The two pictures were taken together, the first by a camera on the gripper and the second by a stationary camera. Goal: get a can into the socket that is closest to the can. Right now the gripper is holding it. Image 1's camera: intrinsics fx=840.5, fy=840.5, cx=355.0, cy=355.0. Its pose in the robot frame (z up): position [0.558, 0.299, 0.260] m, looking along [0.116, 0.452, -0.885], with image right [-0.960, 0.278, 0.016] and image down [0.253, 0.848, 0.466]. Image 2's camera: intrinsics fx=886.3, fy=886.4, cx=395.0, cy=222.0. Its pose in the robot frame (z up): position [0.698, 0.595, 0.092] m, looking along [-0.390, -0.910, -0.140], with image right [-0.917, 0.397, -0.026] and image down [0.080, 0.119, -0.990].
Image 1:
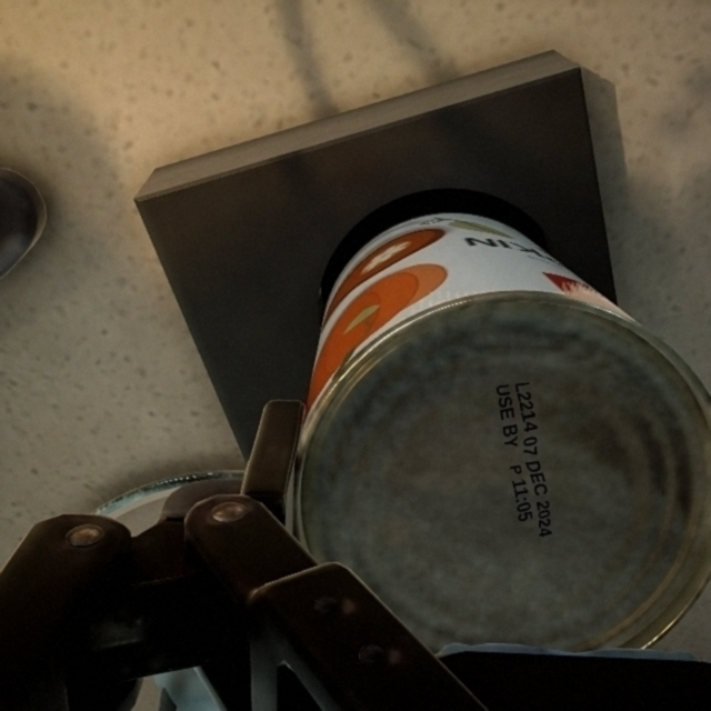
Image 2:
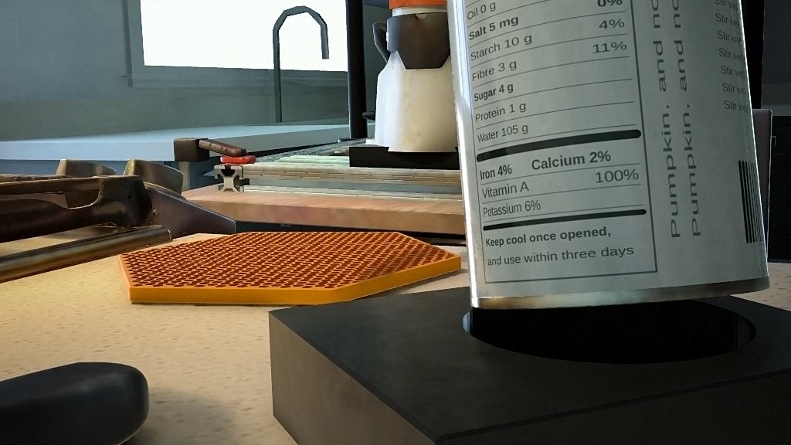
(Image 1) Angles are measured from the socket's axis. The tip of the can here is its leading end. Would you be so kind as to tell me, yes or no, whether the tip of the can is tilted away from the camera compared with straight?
Yes
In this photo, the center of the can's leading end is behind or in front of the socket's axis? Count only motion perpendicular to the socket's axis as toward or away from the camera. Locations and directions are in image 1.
Behind
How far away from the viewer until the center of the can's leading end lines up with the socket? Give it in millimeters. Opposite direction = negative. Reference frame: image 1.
-5.6
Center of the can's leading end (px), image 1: (447, 338)
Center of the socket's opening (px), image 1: (442, 309)
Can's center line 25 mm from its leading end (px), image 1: (456, 362)
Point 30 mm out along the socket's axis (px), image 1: (454, 356)
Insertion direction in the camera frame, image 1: [-0.02, -0.47, 0.88]
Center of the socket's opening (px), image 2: (603, 321)
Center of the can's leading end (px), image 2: (614, 297)
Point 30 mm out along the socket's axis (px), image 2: (604, 208)
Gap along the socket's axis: 7.6 mm
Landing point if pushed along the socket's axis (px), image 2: (614, 326)
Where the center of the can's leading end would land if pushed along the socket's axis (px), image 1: (444, 326)
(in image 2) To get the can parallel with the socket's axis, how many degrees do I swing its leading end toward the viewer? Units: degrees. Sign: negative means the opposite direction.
-10.4
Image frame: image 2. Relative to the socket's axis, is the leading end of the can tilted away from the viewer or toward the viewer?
Toward
